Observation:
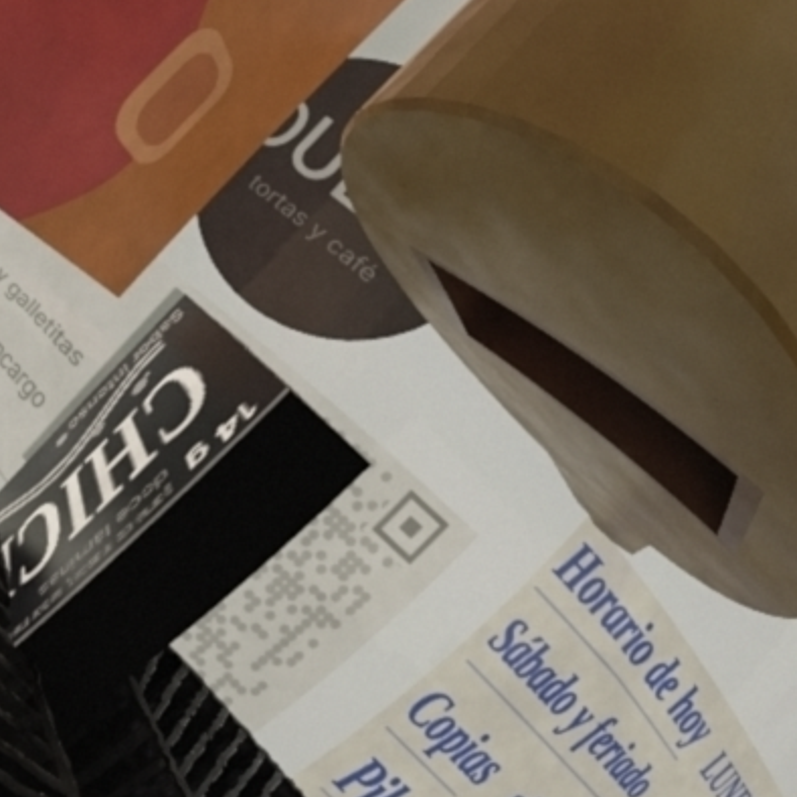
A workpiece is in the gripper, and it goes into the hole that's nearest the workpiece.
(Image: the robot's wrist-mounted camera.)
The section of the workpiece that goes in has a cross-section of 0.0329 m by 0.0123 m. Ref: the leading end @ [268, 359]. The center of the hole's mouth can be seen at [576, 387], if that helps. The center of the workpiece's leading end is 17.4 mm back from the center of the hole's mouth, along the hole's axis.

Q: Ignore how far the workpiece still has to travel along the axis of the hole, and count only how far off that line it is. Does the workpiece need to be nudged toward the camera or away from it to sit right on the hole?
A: Toward it

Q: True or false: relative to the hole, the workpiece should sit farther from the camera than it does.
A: False

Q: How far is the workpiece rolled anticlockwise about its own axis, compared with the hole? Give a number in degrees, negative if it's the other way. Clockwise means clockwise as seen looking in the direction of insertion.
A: +14

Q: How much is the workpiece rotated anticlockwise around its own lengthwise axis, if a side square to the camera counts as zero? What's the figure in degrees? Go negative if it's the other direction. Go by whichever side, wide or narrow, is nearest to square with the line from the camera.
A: -30

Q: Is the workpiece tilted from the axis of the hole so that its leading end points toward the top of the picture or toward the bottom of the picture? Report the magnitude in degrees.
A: 0°

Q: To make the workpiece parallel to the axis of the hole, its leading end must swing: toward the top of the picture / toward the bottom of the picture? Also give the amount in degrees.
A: 0°

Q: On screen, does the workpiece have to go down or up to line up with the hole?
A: Down

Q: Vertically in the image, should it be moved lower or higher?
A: Lower

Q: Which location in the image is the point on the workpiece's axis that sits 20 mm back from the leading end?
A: [141, 486]

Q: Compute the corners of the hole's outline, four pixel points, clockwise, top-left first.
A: [427, 259], [739, 477], [717, 536], [467, 335]

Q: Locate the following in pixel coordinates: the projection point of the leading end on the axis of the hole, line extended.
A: [439, 537]

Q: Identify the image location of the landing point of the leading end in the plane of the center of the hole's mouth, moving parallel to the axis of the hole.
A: [377, 245]

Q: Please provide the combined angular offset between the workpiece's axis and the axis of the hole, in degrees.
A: 1
